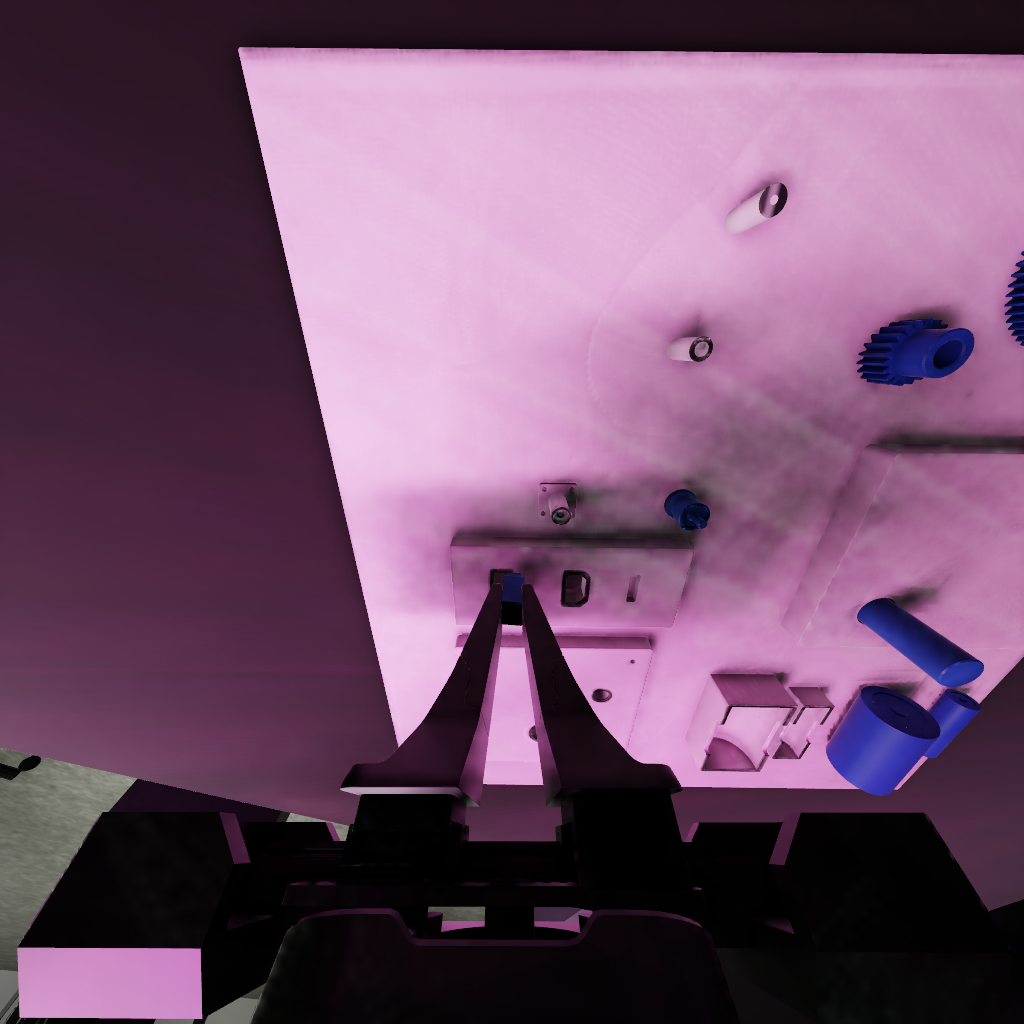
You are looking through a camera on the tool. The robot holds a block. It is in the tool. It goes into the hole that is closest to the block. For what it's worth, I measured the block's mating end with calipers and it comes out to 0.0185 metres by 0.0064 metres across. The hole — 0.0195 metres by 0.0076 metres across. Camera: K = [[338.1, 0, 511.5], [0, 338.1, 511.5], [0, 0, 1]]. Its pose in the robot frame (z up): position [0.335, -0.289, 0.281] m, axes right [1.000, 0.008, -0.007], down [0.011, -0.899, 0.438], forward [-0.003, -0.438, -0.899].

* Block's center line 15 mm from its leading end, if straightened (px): [512, 613]

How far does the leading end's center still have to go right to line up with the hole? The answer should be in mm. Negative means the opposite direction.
-5.5

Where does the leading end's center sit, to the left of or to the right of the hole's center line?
Right
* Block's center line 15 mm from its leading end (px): [512, 602]

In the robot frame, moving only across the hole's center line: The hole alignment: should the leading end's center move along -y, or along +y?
-y

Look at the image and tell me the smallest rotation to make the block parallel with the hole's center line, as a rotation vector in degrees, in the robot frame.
[20, 1, 0]
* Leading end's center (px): [512, 591]

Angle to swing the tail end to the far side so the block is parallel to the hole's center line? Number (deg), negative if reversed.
20

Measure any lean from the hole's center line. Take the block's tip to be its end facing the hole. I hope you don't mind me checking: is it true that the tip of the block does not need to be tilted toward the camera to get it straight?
No
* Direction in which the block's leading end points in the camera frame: [0.02, -0.10, 0.99]

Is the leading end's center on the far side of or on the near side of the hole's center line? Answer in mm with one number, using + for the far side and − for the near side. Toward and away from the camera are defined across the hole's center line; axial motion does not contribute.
-3.9
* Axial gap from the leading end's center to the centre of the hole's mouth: 6.8 mm

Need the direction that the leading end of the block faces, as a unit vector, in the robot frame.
[0.01, -0.34, -0.94]
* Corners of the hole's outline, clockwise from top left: [493, 572], [509, 572], [509, 603], [494, 603]
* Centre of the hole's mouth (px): [501, 588]
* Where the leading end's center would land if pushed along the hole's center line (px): [512, 582]

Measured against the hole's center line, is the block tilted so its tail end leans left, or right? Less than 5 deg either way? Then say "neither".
neither

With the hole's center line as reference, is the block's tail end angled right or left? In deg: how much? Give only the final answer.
1 deg left
